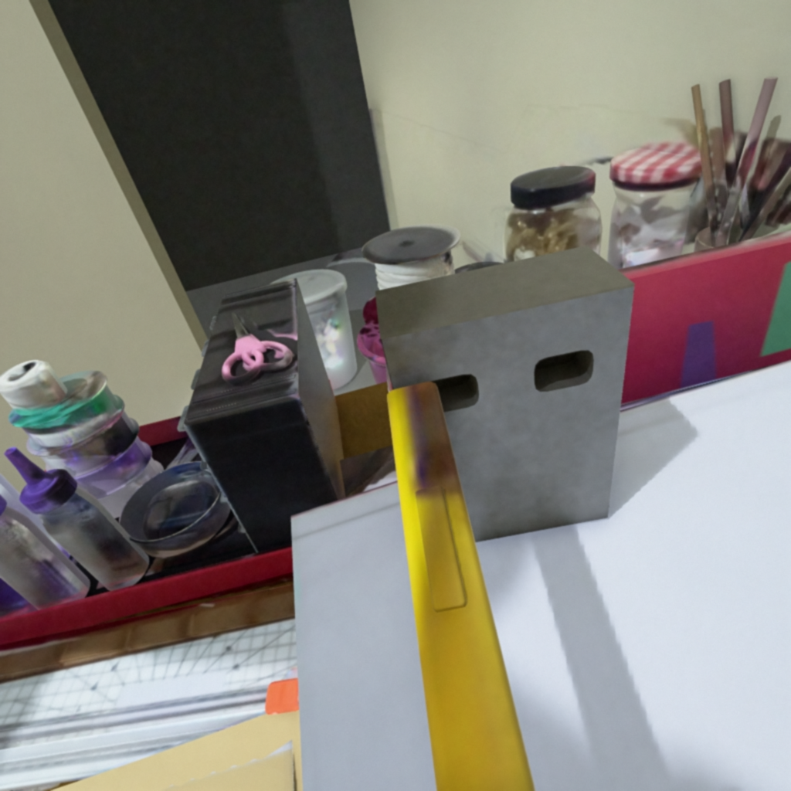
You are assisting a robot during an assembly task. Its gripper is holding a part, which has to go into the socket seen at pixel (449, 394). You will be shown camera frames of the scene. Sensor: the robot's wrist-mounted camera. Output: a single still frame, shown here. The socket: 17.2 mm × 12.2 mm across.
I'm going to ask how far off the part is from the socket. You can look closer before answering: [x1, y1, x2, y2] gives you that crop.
[270, 230, 550, 510]
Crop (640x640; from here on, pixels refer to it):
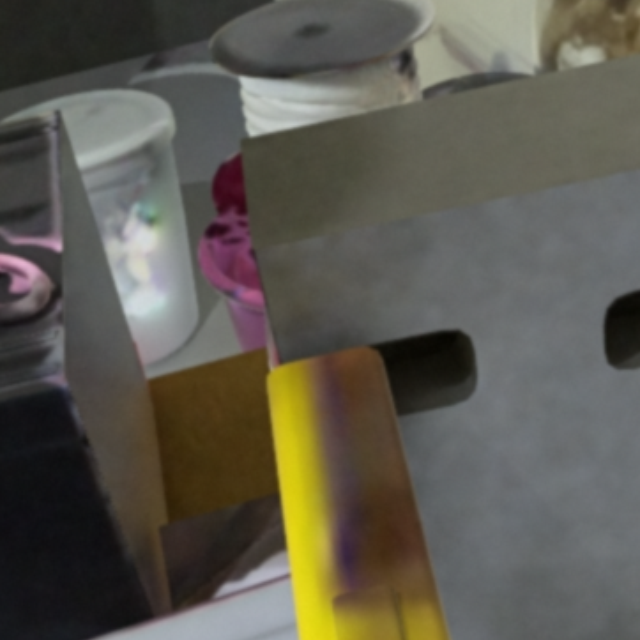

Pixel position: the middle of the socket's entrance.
(410, 376)

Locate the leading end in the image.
(325, 370)

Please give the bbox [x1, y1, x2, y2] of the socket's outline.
[336, 323, 480, 425]

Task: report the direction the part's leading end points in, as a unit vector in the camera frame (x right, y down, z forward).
[-0.10, -0.69, 0.72]

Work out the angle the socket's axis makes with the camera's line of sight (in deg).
37°

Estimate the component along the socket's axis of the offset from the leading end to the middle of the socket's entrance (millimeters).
6.7 mm

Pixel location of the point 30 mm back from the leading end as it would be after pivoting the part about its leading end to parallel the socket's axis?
(358, 549)

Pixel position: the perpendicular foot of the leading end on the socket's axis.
(419, 408)

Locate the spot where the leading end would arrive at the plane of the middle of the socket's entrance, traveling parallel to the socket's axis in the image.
(319, 339)

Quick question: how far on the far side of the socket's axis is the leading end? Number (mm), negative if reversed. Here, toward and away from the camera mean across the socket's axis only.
-8.9

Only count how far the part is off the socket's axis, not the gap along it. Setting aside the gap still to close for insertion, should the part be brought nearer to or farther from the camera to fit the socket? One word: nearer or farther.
farther

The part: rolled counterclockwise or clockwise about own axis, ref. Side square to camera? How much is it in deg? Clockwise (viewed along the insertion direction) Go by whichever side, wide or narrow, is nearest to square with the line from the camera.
Counterclockwise, 4°

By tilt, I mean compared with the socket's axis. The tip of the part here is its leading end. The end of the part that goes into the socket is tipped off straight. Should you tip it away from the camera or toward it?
away

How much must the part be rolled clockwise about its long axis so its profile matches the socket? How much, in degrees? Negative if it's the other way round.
3

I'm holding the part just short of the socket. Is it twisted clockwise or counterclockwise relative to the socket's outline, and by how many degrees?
Counterclockwise, 3 degrees.

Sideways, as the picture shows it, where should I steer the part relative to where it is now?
Further right
